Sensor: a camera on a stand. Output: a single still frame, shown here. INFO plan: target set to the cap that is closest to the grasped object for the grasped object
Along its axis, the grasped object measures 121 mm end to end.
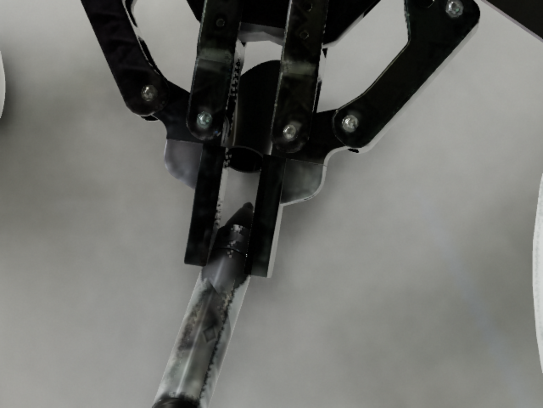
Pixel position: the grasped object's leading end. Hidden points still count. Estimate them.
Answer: (249, 203)

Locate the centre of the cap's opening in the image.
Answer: (243, 159)

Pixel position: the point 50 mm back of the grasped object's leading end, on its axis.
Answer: (219, 293)

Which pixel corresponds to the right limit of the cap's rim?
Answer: (263, 164)

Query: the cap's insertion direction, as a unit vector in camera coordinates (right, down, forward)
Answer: [0.19, -0.82, 0.53]

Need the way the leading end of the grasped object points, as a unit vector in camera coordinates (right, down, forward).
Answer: [0.18, -0.55, 0.81]

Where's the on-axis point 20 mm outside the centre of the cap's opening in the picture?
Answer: (231, 209)

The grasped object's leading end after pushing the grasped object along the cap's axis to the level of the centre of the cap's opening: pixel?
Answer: (259, 162)

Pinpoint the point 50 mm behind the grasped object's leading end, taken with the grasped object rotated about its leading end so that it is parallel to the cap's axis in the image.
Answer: (217, 334)

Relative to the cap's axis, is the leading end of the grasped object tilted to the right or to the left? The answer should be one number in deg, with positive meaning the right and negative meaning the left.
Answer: +3

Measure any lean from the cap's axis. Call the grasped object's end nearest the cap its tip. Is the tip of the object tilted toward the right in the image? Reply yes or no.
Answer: yes

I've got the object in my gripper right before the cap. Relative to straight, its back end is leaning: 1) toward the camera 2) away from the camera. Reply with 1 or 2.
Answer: 1

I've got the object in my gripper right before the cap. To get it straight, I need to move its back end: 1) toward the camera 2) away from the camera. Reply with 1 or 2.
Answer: 2

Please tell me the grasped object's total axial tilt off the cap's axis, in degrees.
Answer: 23 degrees
